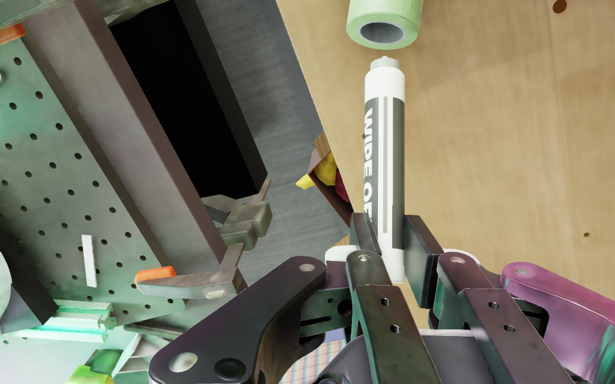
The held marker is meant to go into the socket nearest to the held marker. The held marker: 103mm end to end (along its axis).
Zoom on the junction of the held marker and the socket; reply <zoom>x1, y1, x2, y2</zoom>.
<zoom>290, 0, 500, 210</zoom>
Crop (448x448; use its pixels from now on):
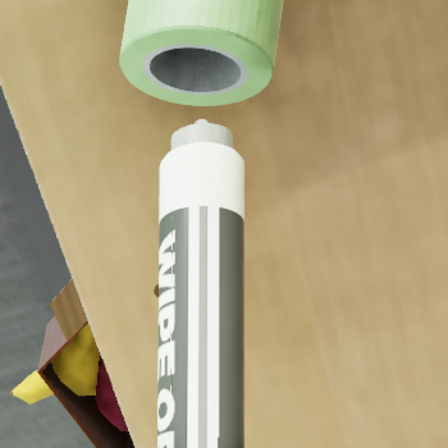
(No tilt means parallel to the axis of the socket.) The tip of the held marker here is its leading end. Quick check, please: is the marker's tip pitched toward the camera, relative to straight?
No
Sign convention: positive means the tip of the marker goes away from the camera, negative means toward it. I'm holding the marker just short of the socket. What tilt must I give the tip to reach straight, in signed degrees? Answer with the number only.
-4
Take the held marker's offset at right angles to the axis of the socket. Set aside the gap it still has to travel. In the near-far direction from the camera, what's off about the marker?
It's too near the camera.
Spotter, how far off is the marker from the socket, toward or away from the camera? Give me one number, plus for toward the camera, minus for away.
+5 mm
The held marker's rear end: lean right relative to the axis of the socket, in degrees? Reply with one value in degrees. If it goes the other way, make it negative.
7
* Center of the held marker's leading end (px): [201, 120]
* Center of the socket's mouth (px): [194, 70]
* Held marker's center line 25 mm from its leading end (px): [201, 228]
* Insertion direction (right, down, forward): [0.16, -0.98, 0.09]
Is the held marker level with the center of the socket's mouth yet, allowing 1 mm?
No
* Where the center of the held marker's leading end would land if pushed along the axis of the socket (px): [210, 59]
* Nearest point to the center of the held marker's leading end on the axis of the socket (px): [186, 129]
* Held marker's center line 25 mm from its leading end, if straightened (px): [185, 231]
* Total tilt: 9°
